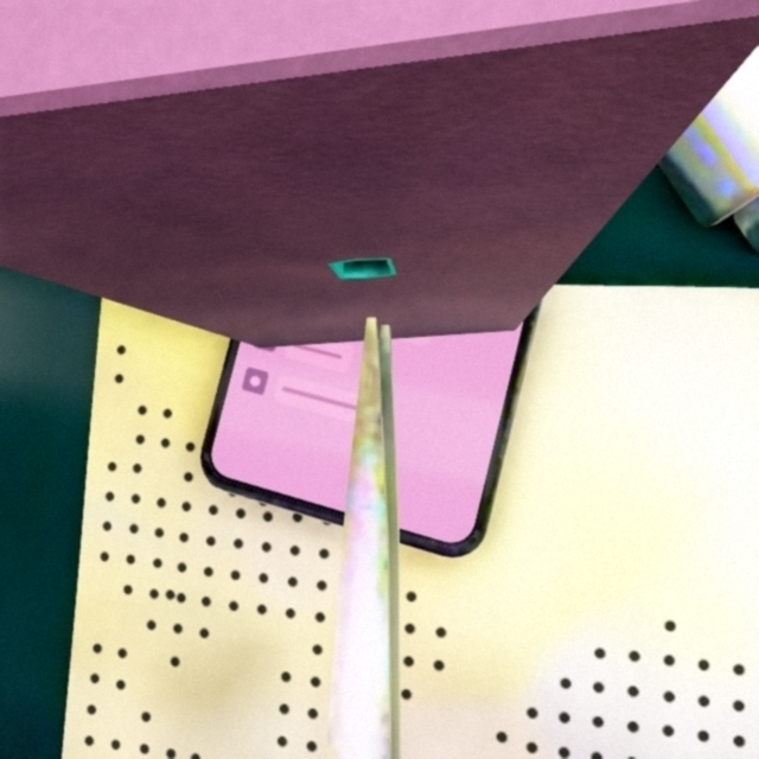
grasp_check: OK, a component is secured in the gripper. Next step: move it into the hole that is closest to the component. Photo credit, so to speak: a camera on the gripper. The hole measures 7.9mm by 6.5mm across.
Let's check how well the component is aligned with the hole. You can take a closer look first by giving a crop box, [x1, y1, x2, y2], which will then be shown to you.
[260, 170, 590, 500]
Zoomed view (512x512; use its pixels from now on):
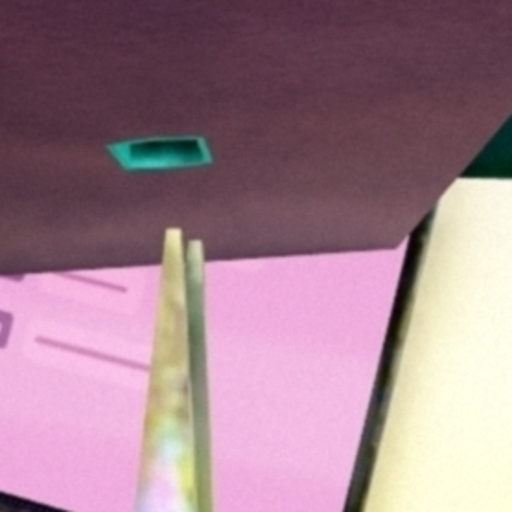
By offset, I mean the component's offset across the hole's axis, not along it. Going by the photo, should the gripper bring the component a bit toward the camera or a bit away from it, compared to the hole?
A bit toward the camera, 6.6 mm.
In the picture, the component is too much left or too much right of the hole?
Too much right
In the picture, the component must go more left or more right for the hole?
More left
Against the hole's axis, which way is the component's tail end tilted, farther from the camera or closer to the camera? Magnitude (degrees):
0 deg
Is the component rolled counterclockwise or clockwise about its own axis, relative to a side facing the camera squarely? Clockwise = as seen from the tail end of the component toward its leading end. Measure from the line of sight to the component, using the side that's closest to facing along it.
Counterclockwise
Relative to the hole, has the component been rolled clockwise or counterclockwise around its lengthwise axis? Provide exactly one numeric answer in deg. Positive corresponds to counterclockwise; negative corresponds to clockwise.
13
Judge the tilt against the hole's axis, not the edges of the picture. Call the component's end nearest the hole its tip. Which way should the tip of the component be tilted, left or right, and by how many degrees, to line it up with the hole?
Left, 5 degrees
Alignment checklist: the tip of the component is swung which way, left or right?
right
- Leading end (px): (185, 234)
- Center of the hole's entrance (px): (161, 154)
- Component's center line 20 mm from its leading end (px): (176, 459)
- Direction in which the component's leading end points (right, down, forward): [0.04, -1.00, 0.07]
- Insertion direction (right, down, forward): [-0.05, -1.00, 0.06]
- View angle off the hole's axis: 75 deg
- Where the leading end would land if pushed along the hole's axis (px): (182, 172)
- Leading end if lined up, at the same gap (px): (165, 221)
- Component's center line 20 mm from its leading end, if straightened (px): (197, 459)
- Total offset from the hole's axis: 6.8 mm
